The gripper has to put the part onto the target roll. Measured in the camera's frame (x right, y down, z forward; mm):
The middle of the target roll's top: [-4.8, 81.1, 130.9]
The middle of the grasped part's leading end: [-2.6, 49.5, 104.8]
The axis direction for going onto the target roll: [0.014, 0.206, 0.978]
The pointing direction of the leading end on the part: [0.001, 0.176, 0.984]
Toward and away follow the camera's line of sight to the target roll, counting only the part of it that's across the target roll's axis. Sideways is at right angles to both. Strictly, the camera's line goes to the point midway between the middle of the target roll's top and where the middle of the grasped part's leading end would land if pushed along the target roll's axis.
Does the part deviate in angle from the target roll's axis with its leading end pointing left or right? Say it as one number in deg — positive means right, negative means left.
-1

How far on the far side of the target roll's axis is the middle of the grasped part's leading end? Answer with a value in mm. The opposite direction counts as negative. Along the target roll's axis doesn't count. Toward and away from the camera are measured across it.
-26

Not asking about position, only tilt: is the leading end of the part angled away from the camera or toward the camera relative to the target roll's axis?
Toward
